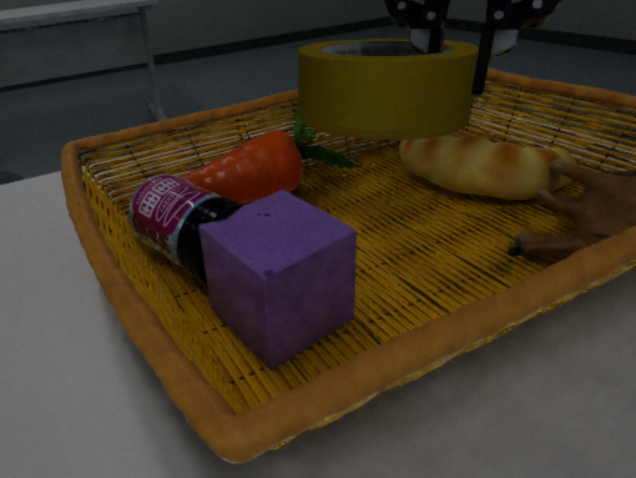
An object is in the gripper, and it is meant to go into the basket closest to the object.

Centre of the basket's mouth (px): (385, 141)
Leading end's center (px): (379, 115)
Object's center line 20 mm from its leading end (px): (381, 86)
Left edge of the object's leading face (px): (299, 112)
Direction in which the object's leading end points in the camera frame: [0.04, 0.92, 0.38]
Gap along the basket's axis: 11.3 mm
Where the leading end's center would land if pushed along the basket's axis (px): (378, 130)
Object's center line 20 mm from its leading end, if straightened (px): (380, 87)
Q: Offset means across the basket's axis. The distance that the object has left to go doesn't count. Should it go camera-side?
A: Yes.
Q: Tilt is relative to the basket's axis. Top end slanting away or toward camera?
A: away
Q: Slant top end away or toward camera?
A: toward
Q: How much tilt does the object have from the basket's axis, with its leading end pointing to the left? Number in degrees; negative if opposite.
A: 2
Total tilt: 5 degrees
